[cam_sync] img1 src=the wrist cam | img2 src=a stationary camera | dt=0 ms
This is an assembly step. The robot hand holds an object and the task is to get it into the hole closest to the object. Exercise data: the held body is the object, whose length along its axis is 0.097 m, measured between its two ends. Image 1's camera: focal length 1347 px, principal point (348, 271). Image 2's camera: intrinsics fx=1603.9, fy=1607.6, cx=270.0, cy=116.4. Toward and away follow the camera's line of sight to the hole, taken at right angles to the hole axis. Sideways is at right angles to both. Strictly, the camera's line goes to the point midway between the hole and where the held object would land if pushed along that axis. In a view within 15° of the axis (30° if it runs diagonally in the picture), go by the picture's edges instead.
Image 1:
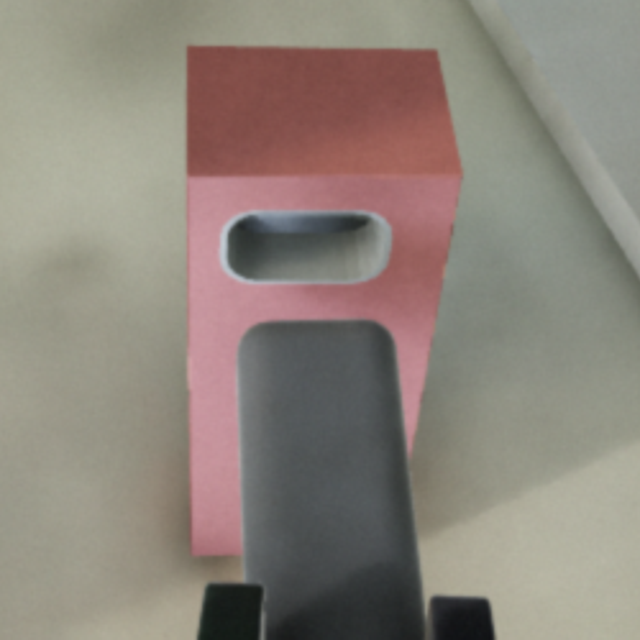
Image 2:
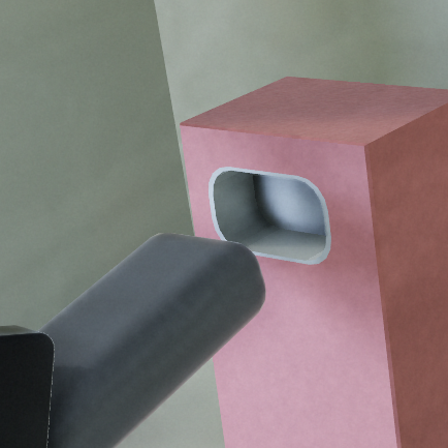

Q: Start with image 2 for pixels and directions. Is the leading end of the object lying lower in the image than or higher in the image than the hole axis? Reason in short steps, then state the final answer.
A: Leading end at (218, 261), hole at (268, 215)
Gap along the axis ≈ 14.7 mm
Pushed straight in, it lands at (272, 231)
Its miss has a component of 17.0 px down in the image
Scale that way ≈ 5.72 px/mm
Offset = 17.0 / 5.72 = 3.0 mm
Answer: Lower
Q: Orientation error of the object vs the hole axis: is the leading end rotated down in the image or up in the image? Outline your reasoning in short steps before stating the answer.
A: Leading end at (218, 261)
30 mm back along its center line: (104, 362)
If it were straight, that would be at (94, 329)
The difference has a component of 34.1 px down in the image
At about 6.45 px/mm, that's 34.1 / 6.45 = 5.3 mm
Its back end leans asin(5.3 / 30) = 10° that way, so its leading end points up in the image
Answer: Up
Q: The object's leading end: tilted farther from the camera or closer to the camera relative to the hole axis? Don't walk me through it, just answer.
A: Closer
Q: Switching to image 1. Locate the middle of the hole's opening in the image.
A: (306, 248)
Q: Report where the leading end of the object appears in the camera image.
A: (314, 330)
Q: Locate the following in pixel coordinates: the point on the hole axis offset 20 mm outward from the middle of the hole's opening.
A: (313, 343)
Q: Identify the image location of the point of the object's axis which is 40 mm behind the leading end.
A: (332, 584)
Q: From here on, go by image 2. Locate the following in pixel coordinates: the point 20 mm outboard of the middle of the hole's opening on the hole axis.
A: (193, 254)
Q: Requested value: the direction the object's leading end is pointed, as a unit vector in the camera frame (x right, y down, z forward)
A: [0.58, -0.46, 0.67]
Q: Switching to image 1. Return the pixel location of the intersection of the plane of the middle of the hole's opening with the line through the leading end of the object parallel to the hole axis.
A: (308, 261)
